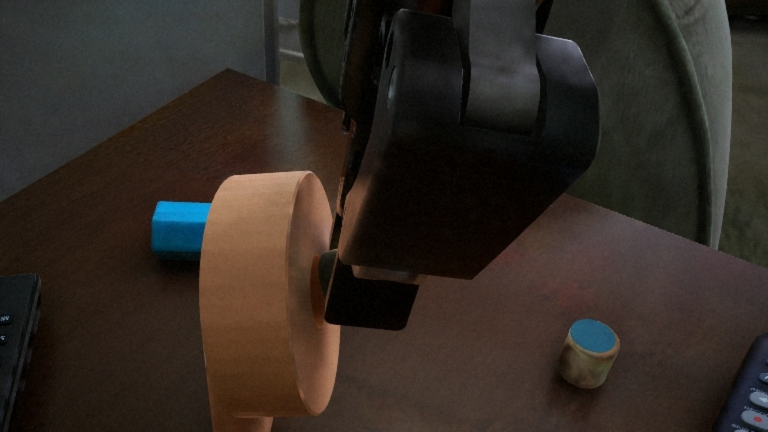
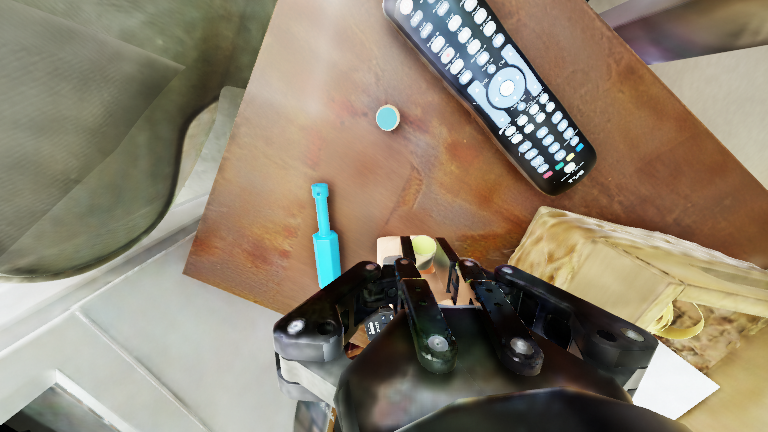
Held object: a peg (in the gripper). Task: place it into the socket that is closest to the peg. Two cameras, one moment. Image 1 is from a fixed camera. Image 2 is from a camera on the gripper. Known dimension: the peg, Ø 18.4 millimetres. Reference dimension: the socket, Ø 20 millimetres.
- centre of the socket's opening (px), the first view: (318, 290)
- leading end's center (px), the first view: (328, 285)
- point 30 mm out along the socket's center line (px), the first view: (428, 285)
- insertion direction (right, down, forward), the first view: [-0.99, 0.06, 0.12]
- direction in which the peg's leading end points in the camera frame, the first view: [-0.96, 0.23, 0.17]
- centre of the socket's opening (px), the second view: (423, 263)
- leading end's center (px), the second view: (419, 260)
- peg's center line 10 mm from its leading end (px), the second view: (421, 252)
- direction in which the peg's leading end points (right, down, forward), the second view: [-0.05, 0.70, 0.71]
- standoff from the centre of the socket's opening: 2 mm
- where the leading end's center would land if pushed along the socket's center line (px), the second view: (418, 262)
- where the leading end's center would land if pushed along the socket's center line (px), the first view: (320, 285)
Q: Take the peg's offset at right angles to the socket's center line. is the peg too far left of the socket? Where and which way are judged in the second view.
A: yes
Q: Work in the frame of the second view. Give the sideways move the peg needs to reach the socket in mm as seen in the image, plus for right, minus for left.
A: +3 mm
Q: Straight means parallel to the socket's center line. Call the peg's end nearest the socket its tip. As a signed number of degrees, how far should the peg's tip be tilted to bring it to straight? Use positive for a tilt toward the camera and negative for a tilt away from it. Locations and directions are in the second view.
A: +11°
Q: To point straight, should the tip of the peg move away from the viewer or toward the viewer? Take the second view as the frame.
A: toward
